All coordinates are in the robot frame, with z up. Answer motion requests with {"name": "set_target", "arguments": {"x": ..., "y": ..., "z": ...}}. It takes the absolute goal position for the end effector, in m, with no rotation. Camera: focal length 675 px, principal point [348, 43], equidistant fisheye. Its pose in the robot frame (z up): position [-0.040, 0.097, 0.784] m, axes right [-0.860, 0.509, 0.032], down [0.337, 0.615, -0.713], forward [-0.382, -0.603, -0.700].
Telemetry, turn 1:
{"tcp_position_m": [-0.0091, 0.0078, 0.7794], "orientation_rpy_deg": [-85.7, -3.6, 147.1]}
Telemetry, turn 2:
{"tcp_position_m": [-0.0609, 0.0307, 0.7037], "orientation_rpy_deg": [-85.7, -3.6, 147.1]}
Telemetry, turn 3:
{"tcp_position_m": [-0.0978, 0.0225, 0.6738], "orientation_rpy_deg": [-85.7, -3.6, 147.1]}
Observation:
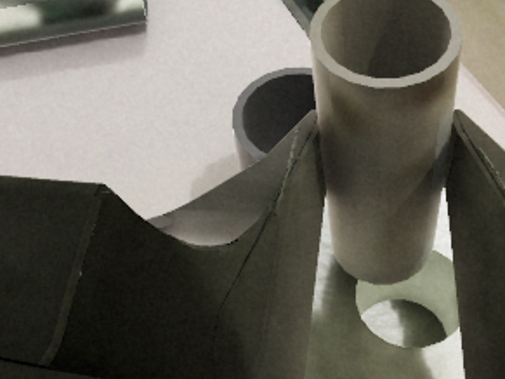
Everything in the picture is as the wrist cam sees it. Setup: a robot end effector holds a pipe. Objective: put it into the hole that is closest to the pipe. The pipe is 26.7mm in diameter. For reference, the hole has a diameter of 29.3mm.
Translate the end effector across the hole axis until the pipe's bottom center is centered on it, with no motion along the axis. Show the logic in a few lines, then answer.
Now at [-0.0978, 0.0225, 0.6738]
Move by [0.0007, 0.0163, 0.0000]
x: -0.0978 + 0.0007 = -0.0971
y: 0.0225 + 0.0163 = 0.0388
z: 0.6738 + 0.0000 = 0.6738
=> {"name": "set_target", "arguments": {"x": -0.0971, "y": 0.0388, "z": 0.6738}}

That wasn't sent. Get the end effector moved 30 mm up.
{"name": "set_target", "arguments": {"x": -0.0978, "y": 0.0225, "z": 0.7038}}

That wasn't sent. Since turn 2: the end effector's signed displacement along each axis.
[-0.0369, -0.0082, -0.0299]
